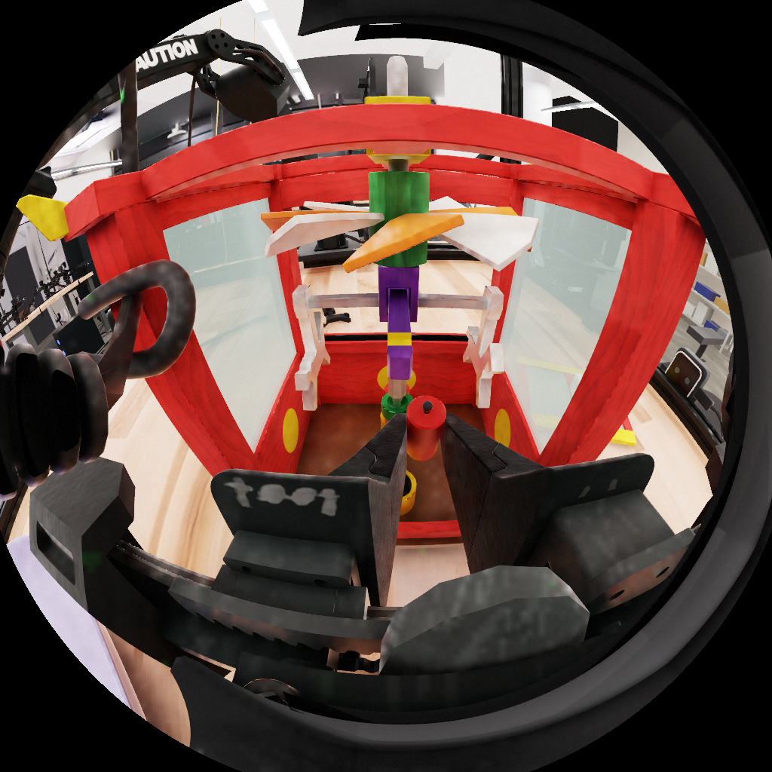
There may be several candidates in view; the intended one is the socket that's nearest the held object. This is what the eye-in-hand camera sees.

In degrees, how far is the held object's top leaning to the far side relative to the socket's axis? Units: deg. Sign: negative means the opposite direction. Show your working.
Bottom at (421, 446)
30 mm back along its center line: (426, 413)
If it were straight, that would be at (426, 397)
The difference has a component of 14.3 px to the near side
At about 1.94 px/mm, that's 14.3 / 1.94 = 7.4 mm
Its top leans asin(7.4 / 30) = 14° that way, so its bottom points to the far side
Answer: -14
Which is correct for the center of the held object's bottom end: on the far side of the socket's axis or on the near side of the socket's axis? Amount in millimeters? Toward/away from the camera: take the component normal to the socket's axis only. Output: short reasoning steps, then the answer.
Bottom at (421, 446), socket at (396, 484)
Gap along the axis ≈ 24.3 mm
Pushed straight in, it lands at (417, 474)
Its miss has a component of 10.8 px to the far side
Scale that way ≈ 1.68 px/mm
Offset = 10.8 / 1.68 = 6.4 mm
Answer: 6.4 mm to the far side
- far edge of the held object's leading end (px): (421, 432)
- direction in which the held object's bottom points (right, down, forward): [0.04, 0.57, 0.82]
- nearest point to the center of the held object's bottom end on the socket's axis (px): (397, 456)
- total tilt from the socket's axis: 14°
